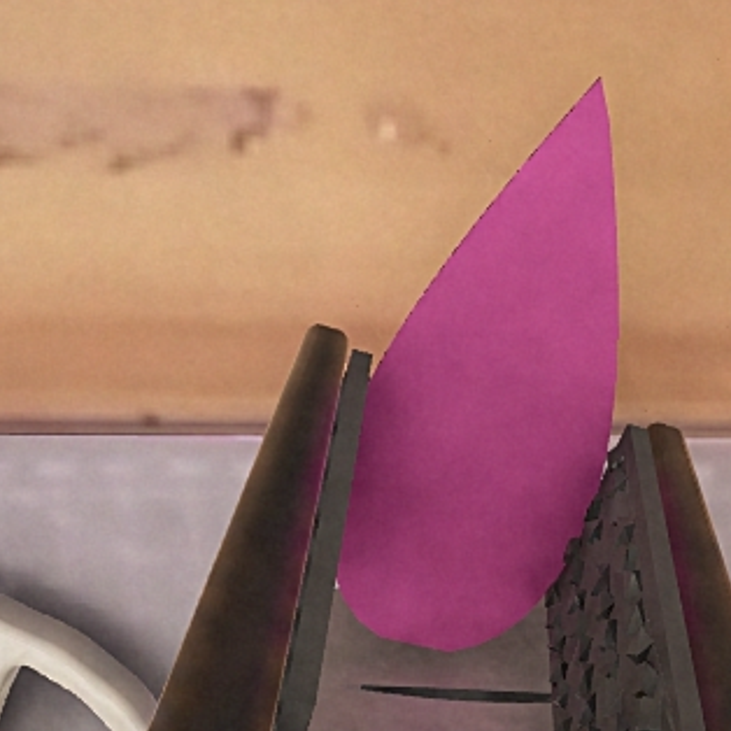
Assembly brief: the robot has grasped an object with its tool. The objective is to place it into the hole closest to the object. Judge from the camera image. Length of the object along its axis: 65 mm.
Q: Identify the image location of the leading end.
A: (414,643)
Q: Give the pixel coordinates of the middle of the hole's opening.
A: (482,695)
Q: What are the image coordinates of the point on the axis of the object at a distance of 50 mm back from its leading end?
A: (547,243)
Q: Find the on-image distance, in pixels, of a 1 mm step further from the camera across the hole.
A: 5.9
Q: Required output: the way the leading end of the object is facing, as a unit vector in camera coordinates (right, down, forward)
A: [-0.28, 0.75, 0.60]
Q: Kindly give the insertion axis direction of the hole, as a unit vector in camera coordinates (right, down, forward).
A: [-0.07, 0.81, 0.58]
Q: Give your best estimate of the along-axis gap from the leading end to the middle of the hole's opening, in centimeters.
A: 0.26 cm
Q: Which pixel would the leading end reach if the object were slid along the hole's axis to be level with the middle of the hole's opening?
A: (413,660)
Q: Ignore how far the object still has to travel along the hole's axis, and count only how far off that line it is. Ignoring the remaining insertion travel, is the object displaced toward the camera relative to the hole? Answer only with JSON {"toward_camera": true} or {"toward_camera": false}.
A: {"toward_camera": false}
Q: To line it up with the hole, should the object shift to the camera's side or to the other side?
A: the camera's side
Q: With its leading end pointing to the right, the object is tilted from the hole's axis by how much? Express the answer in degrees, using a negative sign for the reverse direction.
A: -12.4
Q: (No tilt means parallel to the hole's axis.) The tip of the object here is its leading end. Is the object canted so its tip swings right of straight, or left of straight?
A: Left
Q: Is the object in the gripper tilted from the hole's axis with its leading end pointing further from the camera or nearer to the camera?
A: Further
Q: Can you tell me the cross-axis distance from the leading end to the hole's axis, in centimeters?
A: 0.97 cm
